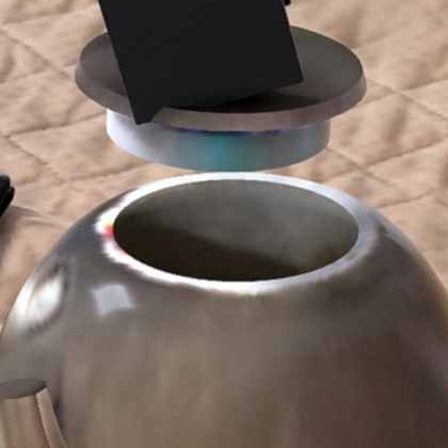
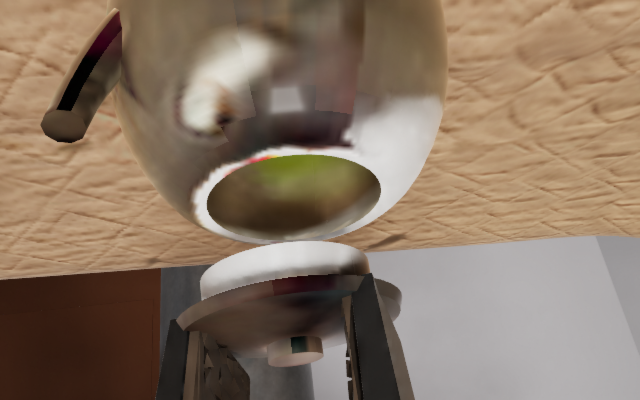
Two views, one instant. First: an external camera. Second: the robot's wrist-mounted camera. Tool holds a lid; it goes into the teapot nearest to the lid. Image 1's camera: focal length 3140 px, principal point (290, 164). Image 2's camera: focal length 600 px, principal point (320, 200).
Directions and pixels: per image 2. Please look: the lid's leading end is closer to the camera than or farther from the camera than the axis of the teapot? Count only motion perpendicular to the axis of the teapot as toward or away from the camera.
Closer
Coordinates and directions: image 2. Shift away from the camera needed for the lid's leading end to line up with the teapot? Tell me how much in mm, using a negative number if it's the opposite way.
2.1
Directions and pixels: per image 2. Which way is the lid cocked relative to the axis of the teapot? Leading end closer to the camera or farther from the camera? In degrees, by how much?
1° closer
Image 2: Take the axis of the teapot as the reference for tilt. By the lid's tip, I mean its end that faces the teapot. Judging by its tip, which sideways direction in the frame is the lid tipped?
Left
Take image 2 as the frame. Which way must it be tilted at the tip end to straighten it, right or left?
right
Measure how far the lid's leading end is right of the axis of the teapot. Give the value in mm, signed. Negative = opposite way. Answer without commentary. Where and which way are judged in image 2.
-3.6
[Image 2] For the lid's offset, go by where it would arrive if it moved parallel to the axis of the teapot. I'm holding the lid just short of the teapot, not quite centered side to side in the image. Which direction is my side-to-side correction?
Rightward.
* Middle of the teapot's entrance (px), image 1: (235, 228)
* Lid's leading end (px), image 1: (218, 130)
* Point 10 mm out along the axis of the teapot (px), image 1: (236, 171)
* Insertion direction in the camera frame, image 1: [-0.02, 0.92, 0.40]
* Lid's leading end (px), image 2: (285, 276)
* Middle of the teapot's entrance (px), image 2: (294, 202)
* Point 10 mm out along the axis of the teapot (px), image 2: (299, 242)
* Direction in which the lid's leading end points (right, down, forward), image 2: [-0.15, -0.88, 0.45]
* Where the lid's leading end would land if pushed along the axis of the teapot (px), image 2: (278, 199)
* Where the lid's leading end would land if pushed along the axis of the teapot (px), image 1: (217, 236)
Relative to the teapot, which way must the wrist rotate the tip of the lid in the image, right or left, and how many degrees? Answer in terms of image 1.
Right, 2 degrees
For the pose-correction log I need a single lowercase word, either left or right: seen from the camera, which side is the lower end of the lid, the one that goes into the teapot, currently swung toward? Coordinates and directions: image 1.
left
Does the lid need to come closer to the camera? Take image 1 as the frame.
No.
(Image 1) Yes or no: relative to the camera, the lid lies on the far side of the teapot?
No
